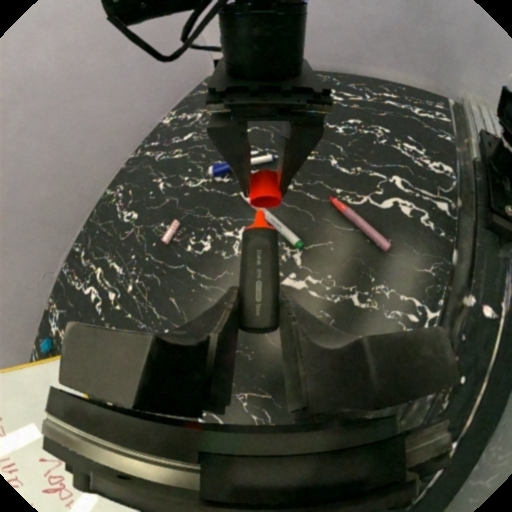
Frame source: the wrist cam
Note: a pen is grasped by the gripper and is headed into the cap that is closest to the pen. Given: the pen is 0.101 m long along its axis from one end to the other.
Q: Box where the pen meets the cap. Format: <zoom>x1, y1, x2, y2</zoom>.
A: <zoom>210, 170, 310, 270</zoom>
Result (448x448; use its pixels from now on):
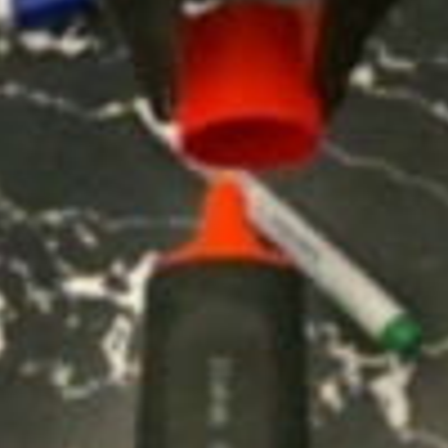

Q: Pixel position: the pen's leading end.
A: (226, 176)

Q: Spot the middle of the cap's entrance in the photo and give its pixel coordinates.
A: (248, 144)

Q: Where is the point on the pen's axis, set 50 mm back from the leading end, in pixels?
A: (222, 399)

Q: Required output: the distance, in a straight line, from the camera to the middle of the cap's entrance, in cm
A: 19.5 cm

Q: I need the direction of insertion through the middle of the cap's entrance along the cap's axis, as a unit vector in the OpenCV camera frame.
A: [0.01, -0.90, 0.43]

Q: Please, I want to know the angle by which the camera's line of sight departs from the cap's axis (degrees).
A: 51°

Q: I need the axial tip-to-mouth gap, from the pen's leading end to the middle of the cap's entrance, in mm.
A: 6.0 mm

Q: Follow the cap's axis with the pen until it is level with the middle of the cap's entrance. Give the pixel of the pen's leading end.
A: (226, 150)

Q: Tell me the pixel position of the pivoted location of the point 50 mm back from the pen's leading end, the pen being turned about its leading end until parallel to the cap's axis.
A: (227, 426)

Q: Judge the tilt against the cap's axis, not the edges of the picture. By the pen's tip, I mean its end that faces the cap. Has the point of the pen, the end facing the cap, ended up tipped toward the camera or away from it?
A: Away from it

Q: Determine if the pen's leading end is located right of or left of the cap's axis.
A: left
